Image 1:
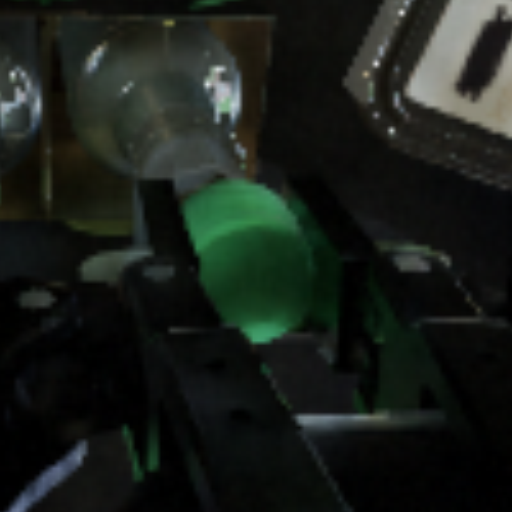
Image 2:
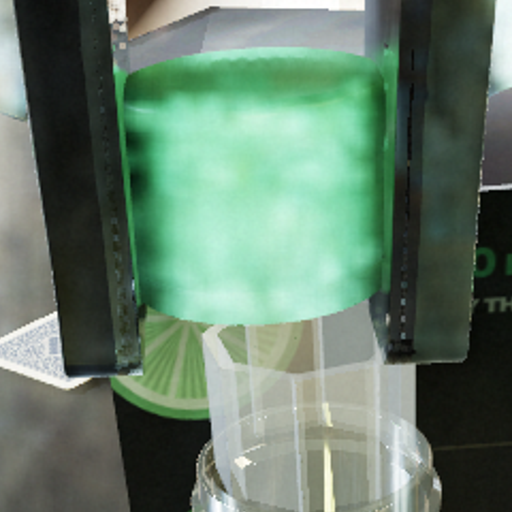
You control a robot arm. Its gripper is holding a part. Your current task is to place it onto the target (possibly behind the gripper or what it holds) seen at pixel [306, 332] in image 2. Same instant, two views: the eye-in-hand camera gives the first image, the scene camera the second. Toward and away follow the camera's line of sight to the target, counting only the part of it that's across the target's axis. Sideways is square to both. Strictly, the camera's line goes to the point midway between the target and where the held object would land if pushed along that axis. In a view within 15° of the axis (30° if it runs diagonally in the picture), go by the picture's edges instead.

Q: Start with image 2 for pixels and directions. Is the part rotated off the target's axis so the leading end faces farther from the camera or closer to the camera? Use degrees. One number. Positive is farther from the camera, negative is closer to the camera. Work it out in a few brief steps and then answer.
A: If it were straight, the part would be seen about 68° from end-on
It's seen about 70° from end-on
Its tail end leans 70 - 68 = 2° farther from the camera, so its leading end points closer to the camera
Answer: -2

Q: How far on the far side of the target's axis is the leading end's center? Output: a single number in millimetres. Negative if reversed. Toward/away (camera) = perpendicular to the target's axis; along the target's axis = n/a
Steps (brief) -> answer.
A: Image 2: leading end at (259, 275), target at (306, 332)
Image 1: leading end at (229, 236), target at (205, 209)
Let g be the gap along the axis, d the offset away from image 2's camera, and s the offset to the right in image 2
s ≈ -4.2 mm
In image 2 it looks 5.7 mm out along the axis: 0.91 g + 0.41 d + 0.01 s = 5.7
In image 1 it looks 6.9 mm out along the axis: 0.48 g + 0.79 d - 0.37 s = 6.9
Solving: g = 4.5 mm, d = 4.0 mm
Answer: 4.0

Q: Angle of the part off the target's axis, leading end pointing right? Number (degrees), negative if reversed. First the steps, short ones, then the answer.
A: Leading end at (259, 275)
10 mm back along its center line: (254, 171)
If it were straight, that would be at (251, 172)
The difference has a component of 3.1 px right
At about 10.87 px/mm, that's 3.1 / 10.87 = 0.3 mm
Its tail end leans asin(0.3 / 10) = 2° that way, so its leading end points left
Answer: -2

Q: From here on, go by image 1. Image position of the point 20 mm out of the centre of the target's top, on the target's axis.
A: (227, 259)

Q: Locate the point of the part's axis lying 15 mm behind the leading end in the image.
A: (246, 278)

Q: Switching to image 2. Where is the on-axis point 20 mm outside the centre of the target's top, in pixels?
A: (295, 119)

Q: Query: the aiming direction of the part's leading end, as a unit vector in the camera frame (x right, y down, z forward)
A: [0.06, 0.84, 0.54]

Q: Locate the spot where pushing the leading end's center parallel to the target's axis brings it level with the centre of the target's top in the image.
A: (262, 319)

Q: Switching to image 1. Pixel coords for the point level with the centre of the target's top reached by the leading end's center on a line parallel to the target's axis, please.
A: (224, 226)

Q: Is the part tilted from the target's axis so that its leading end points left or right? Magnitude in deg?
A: right, 2 degrees

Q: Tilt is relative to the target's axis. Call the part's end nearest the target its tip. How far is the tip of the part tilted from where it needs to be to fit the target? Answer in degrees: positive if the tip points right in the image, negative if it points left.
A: +2°

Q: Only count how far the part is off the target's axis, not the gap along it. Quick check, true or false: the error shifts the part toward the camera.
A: False

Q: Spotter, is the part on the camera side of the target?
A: No
